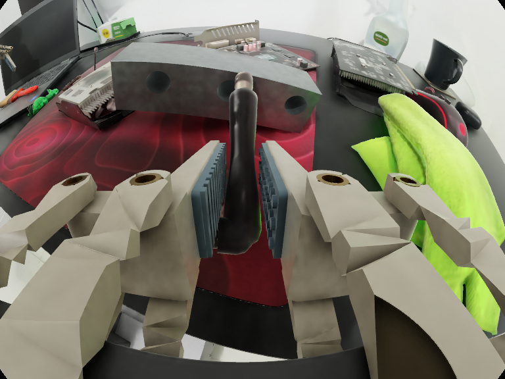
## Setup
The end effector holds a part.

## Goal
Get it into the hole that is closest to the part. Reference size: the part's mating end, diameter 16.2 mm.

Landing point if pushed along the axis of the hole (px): (243, 75)
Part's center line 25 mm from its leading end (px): (243, 100)
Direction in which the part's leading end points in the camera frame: [0.00, -0.89, 0.45]
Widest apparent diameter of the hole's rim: 26 px
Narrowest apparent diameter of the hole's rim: 22 px
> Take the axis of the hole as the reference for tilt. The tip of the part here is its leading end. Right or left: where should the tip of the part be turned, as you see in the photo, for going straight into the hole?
left
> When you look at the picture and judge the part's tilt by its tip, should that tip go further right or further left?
The tip should go further left.
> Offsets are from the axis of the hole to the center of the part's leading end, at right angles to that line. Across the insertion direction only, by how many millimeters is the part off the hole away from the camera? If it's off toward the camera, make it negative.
-11.7 mm
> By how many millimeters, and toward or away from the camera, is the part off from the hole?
11.7 mm toward the camera.
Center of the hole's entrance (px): (229, 91)
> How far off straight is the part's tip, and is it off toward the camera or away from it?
8°, toward the camera
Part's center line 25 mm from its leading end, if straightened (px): (246, 95)
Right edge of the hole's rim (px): (242, 90)
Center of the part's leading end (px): (244, 77)
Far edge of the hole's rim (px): (230, 101)
